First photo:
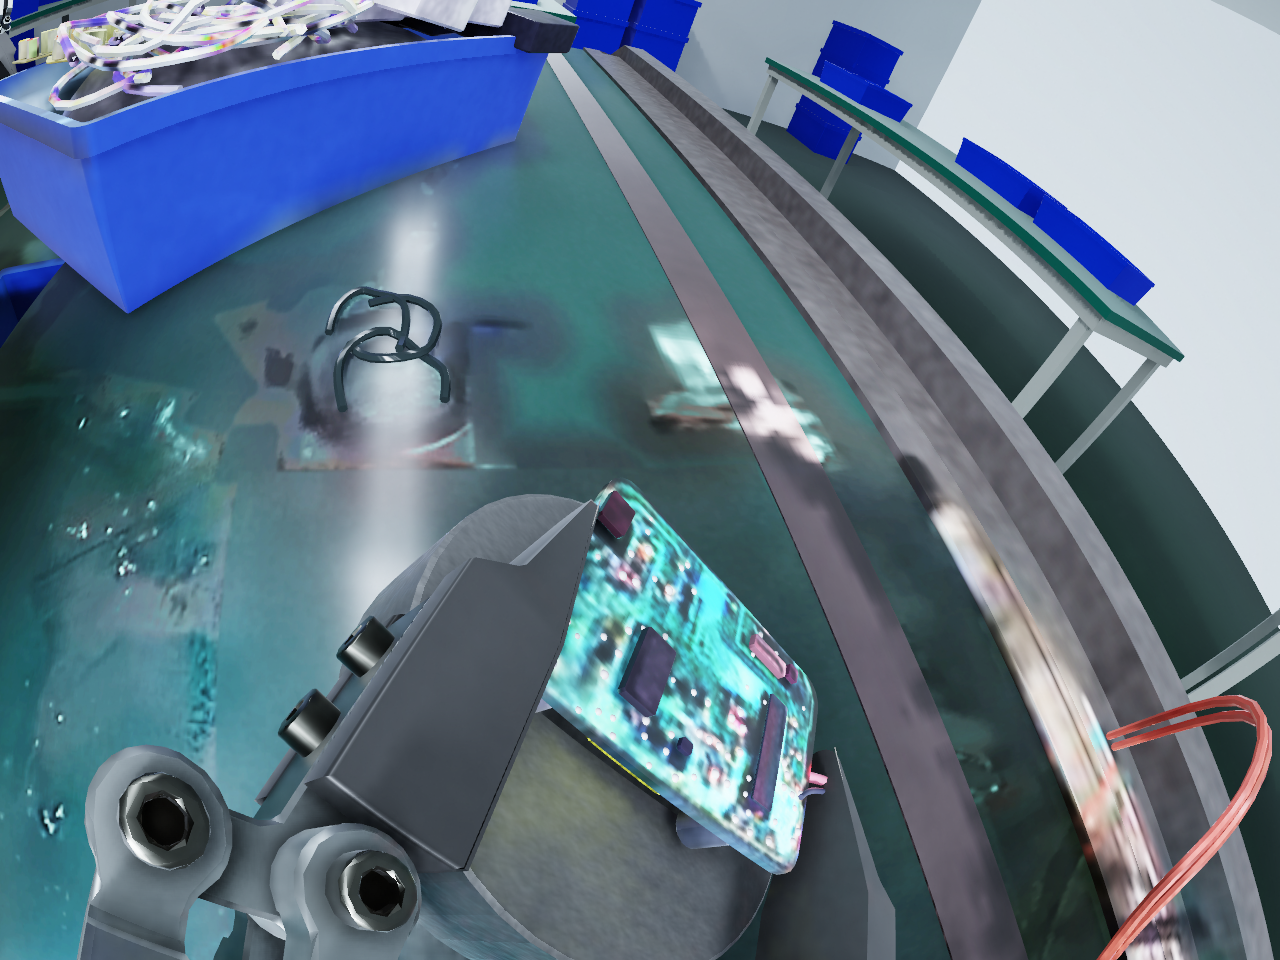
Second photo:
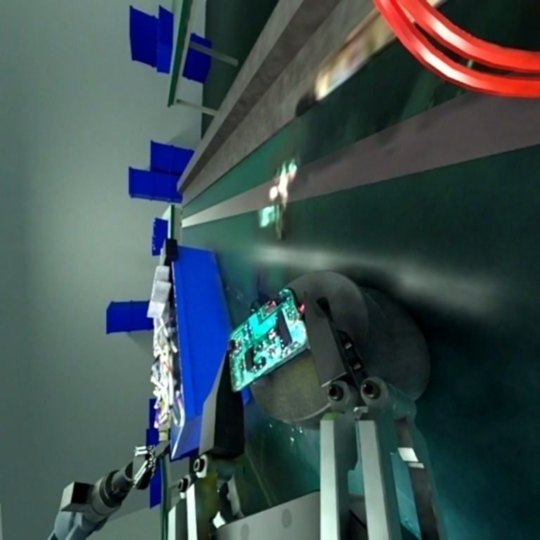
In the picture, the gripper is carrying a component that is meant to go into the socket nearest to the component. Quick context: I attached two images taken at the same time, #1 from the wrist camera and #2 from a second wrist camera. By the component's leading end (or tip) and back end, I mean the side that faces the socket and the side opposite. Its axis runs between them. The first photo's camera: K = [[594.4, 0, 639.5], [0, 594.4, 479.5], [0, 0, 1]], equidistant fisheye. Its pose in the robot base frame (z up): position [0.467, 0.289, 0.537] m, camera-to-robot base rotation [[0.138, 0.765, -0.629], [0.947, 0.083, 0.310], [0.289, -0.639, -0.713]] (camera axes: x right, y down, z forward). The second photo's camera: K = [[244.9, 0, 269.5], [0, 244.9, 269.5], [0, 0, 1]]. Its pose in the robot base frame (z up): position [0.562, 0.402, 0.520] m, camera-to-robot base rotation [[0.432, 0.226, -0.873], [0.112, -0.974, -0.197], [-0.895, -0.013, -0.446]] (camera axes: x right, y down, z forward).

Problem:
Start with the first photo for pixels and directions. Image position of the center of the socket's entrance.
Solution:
[641, 718]

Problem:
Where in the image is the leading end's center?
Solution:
[622, 722]

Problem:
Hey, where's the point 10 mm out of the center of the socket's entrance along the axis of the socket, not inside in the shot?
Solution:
[680, 702]

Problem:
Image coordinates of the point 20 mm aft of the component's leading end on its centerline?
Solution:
[710, 696]

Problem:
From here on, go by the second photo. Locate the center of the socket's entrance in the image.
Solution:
[296, 334]

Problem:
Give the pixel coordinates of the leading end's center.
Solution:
[285, 348]

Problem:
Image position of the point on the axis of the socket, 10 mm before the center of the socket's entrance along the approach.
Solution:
[286, 328]

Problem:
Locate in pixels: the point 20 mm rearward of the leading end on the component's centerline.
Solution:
[263, 340]

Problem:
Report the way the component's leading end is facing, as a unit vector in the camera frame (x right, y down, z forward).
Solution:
[0.69, 0.45, 0.57]

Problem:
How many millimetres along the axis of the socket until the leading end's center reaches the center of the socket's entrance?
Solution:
5 mm

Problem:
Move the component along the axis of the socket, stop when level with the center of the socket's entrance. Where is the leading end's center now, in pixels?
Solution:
[290, 351]

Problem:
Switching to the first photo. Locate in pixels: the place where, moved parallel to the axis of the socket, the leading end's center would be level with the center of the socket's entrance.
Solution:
[602, 729]

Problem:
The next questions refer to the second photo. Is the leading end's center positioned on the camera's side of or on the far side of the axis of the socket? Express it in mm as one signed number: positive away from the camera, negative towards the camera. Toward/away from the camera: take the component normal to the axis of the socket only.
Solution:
-2

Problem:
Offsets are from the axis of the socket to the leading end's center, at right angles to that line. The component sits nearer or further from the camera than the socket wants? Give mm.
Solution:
Nearer, 2 mm.

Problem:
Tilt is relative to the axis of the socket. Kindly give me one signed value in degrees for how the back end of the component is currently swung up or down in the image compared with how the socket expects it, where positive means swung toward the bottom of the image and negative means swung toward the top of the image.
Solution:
+4°

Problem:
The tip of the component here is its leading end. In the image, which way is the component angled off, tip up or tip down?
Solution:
Tip up

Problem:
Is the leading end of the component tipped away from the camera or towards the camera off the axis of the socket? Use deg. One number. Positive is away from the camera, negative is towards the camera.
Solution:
6

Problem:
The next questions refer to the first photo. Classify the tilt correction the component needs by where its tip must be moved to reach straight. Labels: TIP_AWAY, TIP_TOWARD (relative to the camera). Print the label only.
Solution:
TIP_TOWARD

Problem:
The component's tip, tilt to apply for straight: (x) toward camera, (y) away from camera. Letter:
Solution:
x
